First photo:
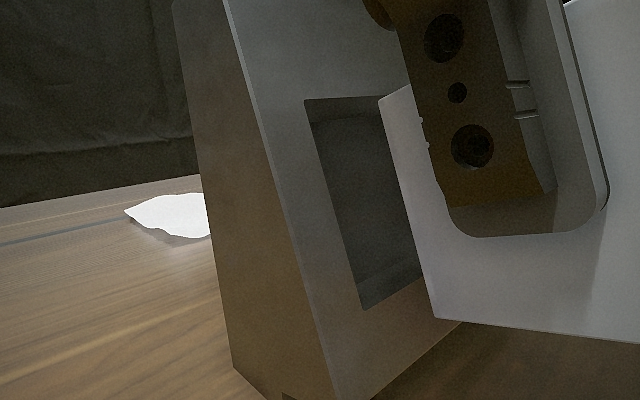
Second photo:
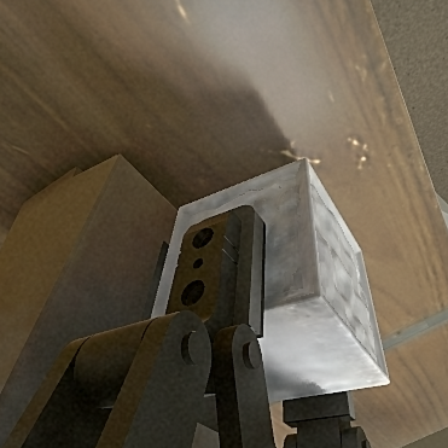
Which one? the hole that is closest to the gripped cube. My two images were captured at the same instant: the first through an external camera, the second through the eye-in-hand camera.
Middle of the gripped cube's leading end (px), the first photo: [465, 187]
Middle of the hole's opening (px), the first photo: [404, 183]
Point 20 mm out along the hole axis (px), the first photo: [469, 166]
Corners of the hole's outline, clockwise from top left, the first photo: [302, 99], [433, 92], [476, 243], [363, 312]
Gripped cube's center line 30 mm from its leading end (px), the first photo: [599, 160]
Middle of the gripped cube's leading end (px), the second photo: [209, 304]
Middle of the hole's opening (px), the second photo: [194, 336]
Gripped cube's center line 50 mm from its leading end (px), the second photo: [341, 269]
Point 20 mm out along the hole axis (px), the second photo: [239, 325]
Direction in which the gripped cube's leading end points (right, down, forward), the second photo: [-0.86, 0.34, 0.37]
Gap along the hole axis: 12.3 mm
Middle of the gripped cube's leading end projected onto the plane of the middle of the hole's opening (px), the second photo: [182, 311]
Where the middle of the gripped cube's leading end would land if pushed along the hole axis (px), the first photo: [427, 195]
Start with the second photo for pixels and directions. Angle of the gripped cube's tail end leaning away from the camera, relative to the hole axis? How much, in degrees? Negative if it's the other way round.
1
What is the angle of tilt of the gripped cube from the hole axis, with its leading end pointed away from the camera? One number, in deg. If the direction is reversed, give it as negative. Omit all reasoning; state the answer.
-1
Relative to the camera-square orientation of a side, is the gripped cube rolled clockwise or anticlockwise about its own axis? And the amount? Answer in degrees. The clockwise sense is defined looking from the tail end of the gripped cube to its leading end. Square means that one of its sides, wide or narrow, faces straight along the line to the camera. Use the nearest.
Clockwise, 36°
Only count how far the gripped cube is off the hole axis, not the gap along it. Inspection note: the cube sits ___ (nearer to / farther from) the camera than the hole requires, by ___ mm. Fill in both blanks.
Nearer to, 4.6 mm
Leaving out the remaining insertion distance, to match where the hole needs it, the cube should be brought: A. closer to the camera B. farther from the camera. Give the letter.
B
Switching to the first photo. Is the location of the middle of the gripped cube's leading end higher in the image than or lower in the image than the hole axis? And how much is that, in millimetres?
Lower, 5.0 mm
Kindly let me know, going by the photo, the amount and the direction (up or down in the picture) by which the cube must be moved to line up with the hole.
Up, 5.0 mm
